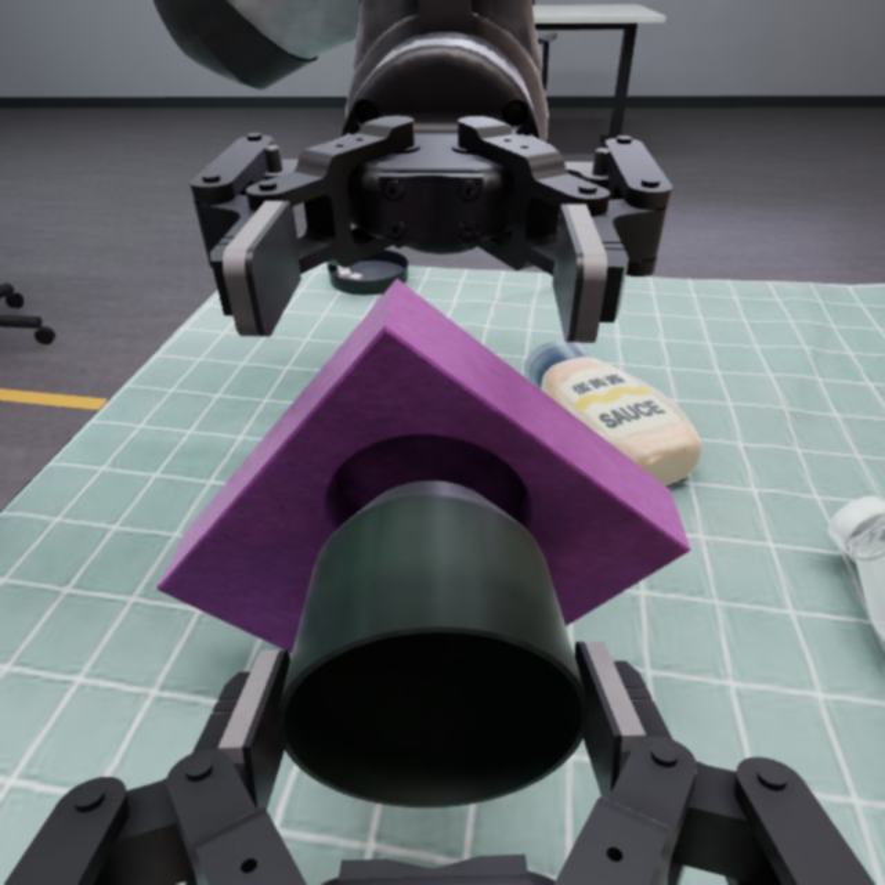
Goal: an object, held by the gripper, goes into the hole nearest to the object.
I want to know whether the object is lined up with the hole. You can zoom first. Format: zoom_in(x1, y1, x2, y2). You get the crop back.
zoom_in(160, 390, 630, 860)
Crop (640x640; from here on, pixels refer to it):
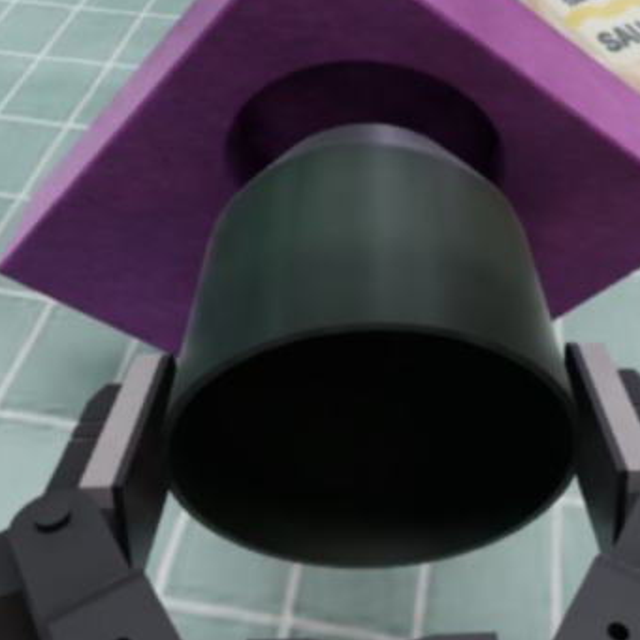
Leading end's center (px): [366, 202]
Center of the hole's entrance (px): [364, 172]
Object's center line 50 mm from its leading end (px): [370, 375]
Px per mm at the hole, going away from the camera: 2.9
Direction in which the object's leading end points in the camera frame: [-0.03, -0.56, 0.83]
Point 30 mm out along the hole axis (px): [355, 270]
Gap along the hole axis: 3.1 mm
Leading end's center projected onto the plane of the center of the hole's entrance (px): [367, 193]
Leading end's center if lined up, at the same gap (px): [363, 181]
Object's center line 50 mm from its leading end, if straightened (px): [350, 385]
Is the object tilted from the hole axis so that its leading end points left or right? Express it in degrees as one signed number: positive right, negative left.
-4
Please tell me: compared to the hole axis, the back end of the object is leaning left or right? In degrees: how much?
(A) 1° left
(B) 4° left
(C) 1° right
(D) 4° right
D
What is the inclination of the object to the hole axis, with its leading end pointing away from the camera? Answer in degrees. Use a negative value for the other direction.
4
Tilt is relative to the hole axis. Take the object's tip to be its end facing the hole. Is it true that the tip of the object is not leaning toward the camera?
Yes
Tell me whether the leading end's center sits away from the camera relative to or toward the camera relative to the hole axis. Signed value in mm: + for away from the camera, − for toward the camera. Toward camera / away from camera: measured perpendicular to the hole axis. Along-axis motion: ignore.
7.0
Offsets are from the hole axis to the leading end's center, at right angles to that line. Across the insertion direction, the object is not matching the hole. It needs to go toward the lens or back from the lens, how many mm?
Toward the lens, 7.0 mm.
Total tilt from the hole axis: 6°
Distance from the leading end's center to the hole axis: 7.1 mm
